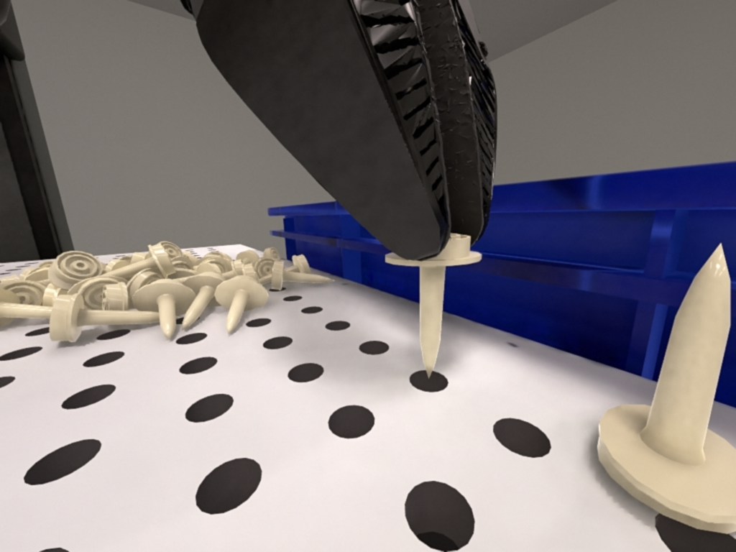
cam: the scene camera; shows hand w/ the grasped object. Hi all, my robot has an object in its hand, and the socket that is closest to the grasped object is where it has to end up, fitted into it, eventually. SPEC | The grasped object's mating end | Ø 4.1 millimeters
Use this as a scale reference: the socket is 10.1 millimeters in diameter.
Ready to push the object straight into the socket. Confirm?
Yes. It's lined up and straight, so slide it straight in.
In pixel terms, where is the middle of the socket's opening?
[428, 380]
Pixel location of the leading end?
[428, 378]
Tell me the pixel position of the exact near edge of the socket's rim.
[428, 392]
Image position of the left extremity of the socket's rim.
[409, 378]
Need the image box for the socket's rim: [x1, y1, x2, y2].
[409, 370, 448, 392]
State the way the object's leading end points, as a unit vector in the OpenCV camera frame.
[0.02, 0.97, 0.22]
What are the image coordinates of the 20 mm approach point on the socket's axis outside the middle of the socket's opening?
[430, 309]
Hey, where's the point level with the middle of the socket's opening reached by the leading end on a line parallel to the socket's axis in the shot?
[428, 380]
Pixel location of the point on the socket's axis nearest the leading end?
[428, 379]
